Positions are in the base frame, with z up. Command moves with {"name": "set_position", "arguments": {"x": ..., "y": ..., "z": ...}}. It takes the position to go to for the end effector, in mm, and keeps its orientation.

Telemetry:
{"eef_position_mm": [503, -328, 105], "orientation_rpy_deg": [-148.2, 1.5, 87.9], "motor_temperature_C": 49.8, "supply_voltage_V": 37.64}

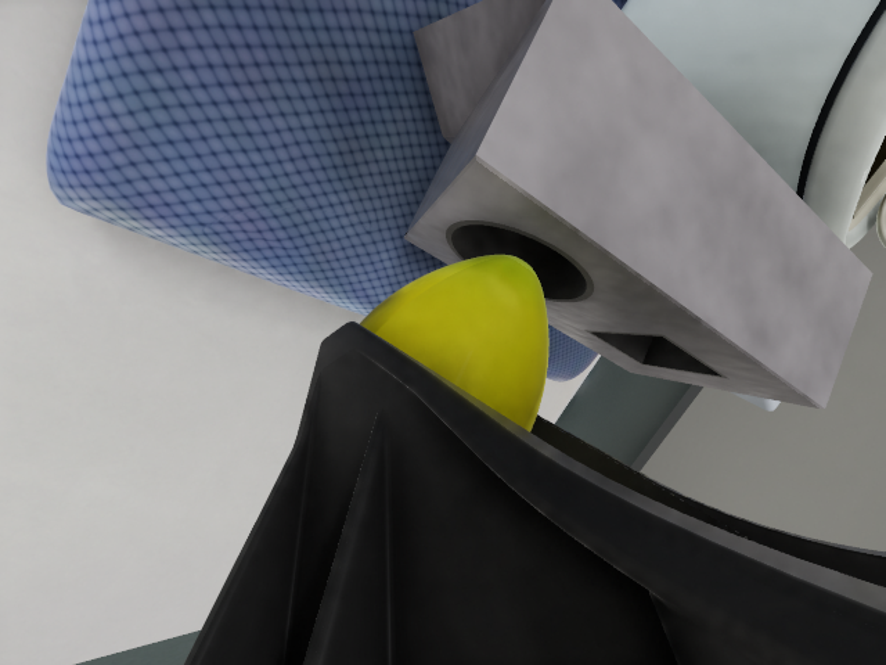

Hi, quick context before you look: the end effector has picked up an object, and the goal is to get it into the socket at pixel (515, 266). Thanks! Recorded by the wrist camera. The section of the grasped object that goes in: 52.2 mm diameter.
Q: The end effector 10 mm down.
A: {"name": "set_position", "arguments": {"x": 503, "y": -328, "z": 95}}
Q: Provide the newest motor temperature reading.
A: 49.8 C
